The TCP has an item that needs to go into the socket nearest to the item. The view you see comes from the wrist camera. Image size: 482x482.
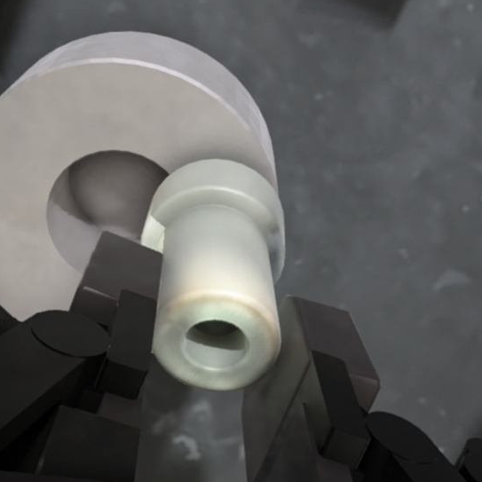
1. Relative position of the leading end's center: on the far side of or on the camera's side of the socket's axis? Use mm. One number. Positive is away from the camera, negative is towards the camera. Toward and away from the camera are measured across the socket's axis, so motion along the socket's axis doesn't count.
-4
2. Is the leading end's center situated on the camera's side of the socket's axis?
yes
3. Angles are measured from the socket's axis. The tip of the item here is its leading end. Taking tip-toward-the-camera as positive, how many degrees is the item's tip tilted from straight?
3.4 degrees
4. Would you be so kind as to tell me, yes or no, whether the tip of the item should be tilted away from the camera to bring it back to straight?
Yes
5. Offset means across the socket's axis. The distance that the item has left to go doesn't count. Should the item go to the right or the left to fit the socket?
It should go to the left.
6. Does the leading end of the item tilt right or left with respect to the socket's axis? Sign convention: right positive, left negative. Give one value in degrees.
1.1
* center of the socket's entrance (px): (116, 218)
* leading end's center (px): (216, 221)
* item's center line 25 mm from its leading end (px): (203, 322)
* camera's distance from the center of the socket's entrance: 12.0 cm
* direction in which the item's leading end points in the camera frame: [0.02, -0.39, 0.92]
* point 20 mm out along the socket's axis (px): (93, 285)
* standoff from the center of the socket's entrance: 3 mm
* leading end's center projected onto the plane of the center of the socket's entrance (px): (216, 213)
